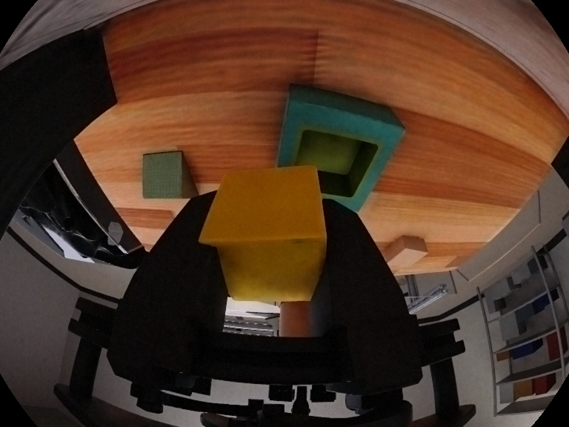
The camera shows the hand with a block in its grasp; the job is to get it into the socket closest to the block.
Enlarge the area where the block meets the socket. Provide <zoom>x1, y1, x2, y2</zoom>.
<zoom>130, 40, 450, 360</zoom>
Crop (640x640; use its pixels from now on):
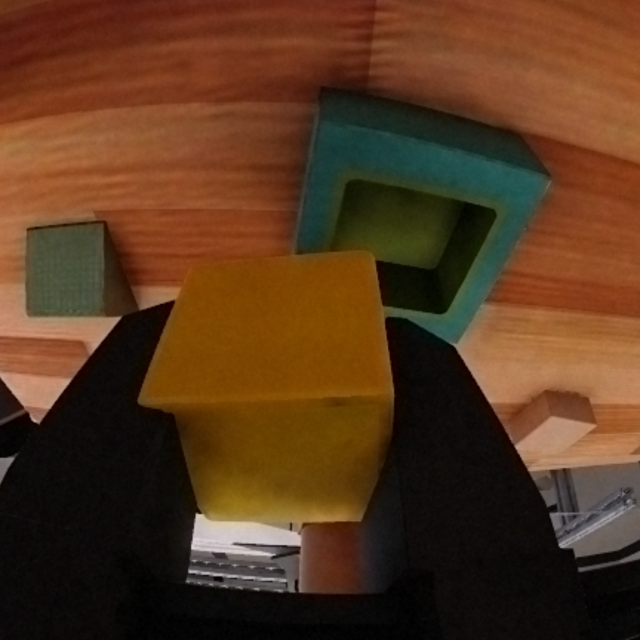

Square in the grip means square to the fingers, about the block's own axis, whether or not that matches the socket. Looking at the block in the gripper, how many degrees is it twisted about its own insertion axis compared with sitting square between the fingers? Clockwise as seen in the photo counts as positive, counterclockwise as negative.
-11°

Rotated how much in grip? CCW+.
+11°

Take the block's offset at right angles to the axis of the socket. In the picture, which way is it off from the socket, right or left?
left

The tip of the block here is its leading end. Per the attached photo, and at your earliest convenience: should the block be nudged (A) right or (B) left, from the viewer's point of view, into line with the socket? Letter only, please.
A

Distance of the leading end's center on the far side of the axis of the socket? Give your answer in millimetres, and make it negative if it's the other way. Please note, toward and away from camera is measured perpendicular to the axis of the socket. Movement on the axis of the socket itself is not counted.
-8

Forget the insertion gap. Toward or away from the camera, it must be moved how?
Away from the camera

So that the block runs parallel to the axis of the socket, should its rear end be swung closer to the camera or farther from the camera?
farther

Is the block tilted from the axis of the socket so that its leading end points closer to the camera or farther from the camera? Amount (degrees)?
8° farther

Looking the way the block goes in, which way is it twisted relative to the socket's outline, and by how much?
Counterclockwise, 16°

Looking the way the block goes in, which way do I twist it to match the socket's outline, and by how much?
Clockwise, 16°

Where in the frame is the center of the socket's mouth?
[404, 255]

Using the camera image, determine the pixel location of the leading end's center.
[290, 327]

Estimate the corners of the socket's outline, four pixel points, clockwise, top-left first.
[347, 177], [499, 210], [445, 315], [318, 296]

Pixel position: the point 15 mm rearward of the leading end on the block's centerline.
[284, 393]

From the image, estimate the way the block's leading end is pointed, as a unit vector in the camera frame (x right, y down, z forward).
[0.03, -0.68, 0.73]

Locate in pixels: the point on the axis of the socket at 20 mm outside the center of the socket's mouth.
[415, 321]

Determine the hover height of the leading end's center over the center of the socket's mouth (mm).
28

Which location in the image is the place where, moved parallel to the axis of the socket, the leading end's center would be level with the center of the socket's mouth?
[299, 230]
